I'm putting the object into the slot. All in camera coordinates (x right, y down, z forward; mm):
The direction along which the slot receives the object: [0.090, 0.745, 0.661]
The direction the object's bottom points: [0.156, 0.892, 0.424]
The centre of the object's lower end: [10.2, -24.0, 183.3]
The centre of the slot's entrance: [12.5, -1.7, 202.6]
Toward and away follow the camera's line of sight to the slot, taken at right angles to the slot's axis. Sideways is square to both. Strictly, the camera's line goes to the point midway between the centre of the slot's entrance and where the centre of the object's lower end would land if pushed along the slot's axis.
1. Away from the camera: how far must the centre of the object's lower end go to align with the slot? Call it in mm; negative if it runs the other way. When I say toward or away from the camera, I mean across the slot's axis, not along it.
-0.3

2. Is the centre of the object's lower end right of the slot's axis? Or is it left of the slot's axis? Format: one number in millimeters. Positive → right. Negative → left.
0.4

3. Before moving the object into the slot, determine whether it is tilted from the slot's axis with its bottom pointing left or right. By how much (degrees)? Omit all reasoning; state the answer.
4° right

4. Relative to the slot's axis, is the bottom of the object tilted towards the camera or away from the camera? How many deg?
16° towards
